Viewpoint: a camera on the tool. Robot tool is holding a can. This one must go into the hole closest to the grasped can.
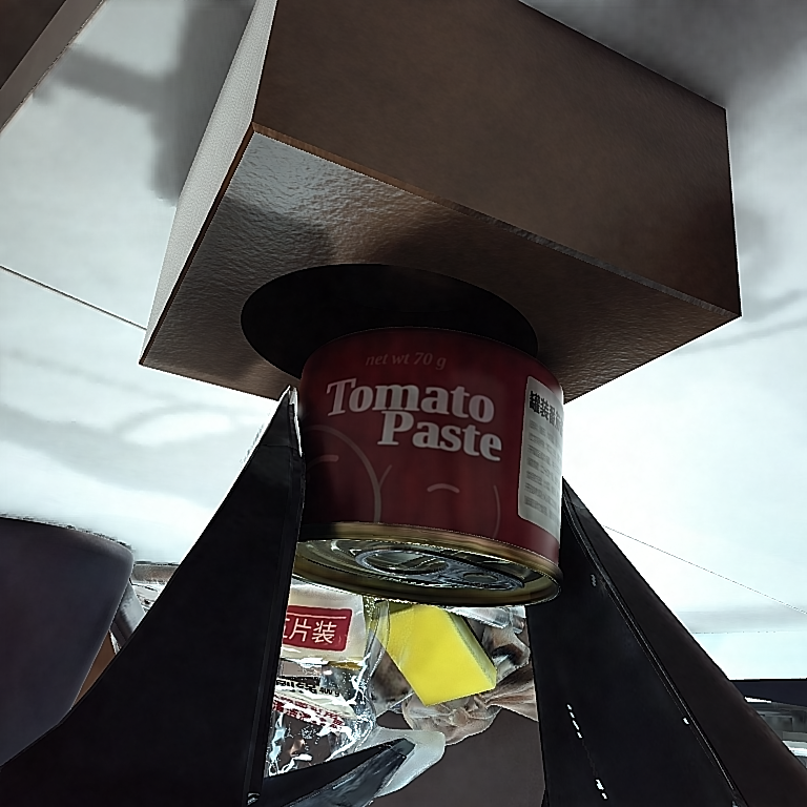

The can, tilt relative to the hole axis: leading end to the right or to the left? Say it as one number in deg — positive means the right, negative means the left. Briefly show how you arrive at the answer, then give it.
Leading end at (431, 387)
30 mm back along its center line: (416, 533)
If it were straight, that would be at (419, 533)
The difference has a component of 2.8 px to the left
At about 5.36 px/mm, that's 2.8 / 5.36 = 0.5 mm
Its tail end leans asin(0.5 / 30) = 1° that way, so its leading end points to the right
Answer: +1
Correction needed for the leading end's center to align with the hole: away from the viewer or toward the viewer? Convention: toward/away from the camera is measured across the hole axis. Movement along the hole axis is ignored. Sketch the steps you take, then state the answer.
Leading end at (431, 387), hole at (388, 344)
Gap along the axis ≈ 4.0 mm
Pushed straight in, it lands at (433, 369)
Its miss has a component of 20.3 px away from the viewer
Scale that way ≈ 2.21 px/mm
Offset = 20.3 / 2.21 = 9.2 mm
Answer: toward
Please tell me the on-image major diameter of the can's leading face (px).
261
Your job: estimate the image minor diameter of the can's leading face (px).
110
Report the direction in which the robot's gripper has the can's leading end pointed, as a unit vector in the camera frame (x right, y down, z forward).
[0.11, -0.91, 0.40]
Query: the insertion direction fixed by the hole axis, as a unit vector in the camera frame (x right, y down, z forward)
[0.09, -0.92, 0.38]
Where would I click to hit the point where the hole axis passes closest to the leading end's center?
(386, 363)
